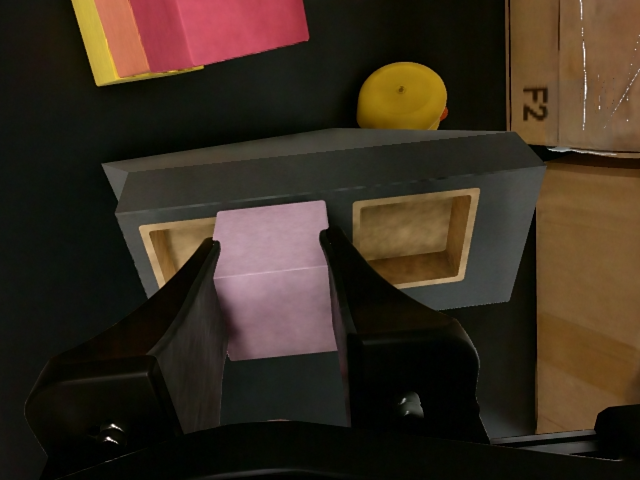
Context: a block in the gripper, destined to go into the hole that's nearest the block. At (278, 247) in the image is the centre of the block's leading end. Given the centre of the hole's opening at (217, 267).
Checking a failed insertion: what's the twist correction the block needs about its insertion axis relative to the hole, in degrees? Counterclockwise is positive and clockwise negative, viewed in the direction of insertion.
-2°
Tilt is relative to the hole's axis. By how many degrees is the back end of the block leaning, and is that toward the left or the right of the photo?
3°, toward the left.
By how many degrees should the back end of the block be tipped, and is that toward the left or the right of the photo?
3°, toward the right.
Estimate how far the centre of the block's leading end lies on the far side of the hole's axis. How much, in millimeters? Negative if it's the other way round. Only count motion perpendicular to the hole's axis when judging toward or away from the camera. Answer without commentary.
-10.8
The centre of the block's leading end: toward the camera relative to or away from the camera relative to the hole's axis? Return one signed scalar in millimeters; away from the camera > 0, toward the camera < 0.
-10.8
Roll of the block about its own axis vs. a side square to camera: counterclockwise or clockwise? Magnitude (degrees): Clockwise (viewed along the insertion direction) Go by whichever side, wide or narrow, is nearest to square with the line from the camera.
8° counterclockwise
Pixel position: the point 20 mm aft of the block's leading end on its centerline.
(277, 287)
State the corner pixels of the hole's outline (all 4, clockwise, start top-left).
(147, 231), (265, 217), (278, 299), (175, 311)
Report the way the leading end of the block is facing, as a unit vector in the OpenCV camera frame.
[-0.07, -0.60, 0.80]
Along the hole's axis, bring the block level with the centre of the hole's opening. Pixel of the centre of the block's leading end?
(277, 243)
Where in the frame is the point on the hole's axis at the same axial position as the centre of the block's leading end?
(217, 271)
